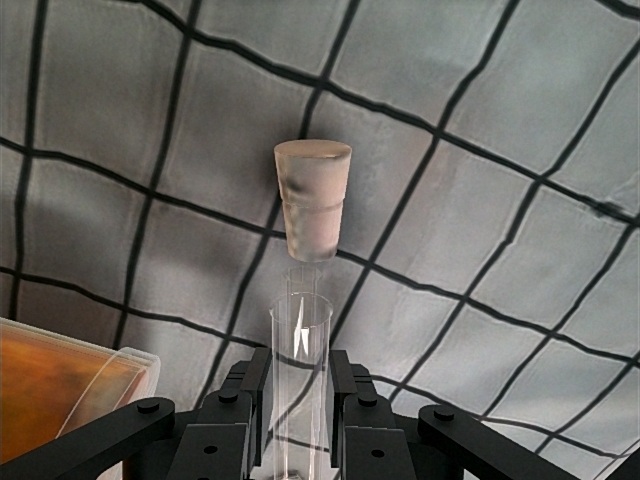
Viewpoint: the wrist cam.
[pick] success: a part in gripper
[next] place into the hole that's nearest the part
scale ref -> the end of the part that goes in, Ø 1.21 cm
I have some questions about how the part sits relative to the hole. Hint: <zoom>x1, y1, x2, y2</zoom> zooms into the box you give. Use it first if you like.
<zoom>220, 180, 400, 360</zoom>
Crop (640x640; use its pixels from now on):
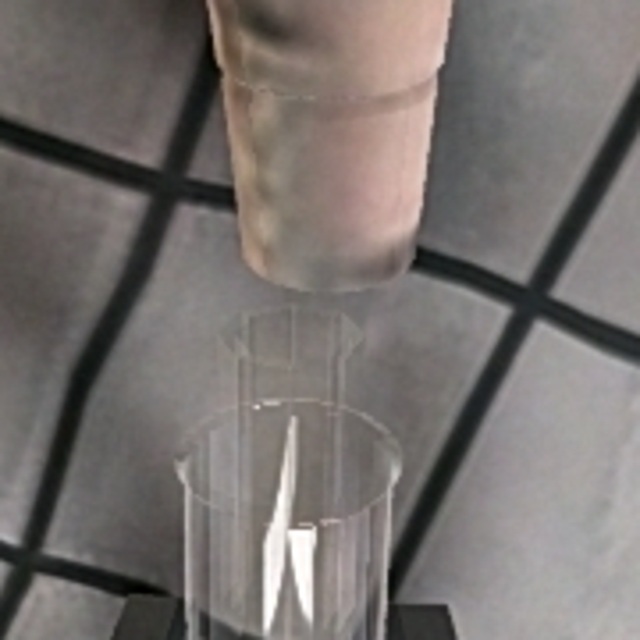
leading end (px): [291, 334]
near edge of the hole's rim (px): [330, 290]
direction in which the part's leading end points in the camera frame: [0.03, -0.92, -0.39]
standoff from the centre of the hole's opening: 8.2 mm
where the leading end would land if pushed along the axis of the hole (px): [291, 252]

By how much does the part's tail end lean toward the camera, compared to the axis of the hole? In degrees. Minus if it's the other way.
3

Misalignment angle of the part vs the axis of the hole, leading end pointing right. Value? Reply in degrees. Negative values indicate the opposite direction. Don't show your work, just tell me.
1

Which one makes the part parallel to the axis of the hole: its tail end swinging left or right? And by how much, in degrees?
right, 1 degree
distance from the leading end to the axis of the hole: 3.3 mm
